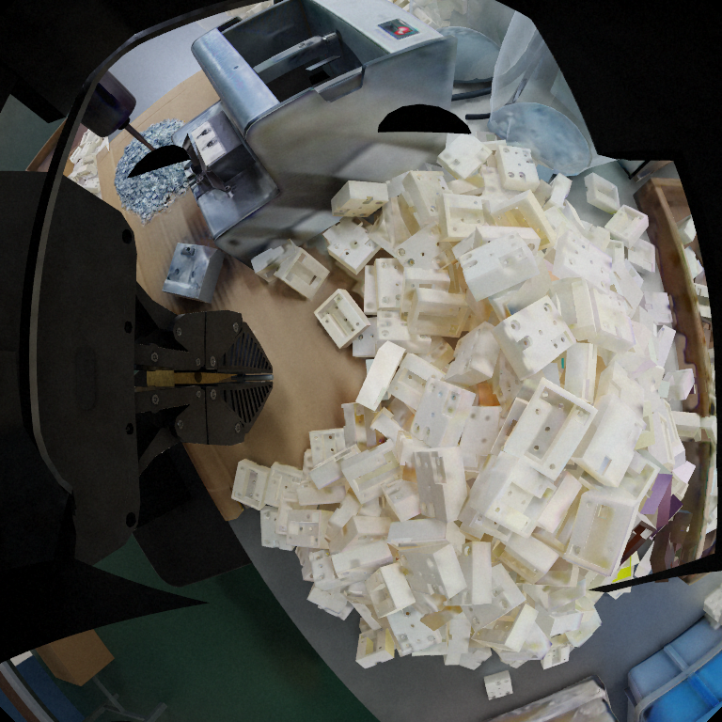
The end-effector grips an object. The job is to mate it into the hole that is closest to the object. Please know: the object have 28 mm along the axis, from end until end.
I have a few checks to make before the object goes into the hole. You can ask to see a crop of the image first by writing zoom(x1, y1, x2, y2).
zoom(170, 330, 300, 460)
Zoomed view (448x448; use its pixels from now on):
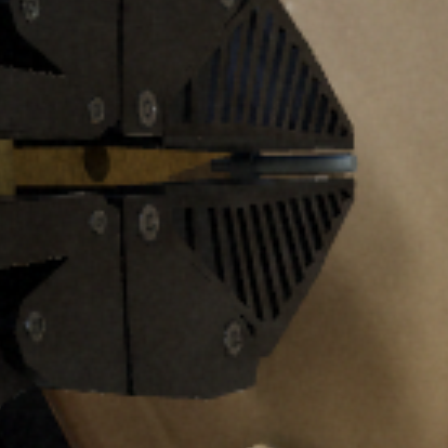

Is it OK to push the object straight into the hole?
Not yet. Tilt the object's back end 6 degrees toward the top of the picture, pivoting on its leading end. Move the object 3.9 mm toward the top of the picture and 1.9 mm away from the viewer. Then slide it straight in.
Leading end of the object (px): (213, 165)
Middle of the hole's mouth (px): (96, 159)
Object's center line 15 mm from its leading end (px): (286, 165)
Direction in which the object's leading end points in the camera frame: [-0.99, 0.02, 0.13]
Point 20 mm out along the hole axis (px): (182, 148)
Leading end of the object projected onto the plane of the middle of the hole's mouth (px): (93, 180)
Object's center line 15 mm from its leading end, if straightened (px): (285, 155)
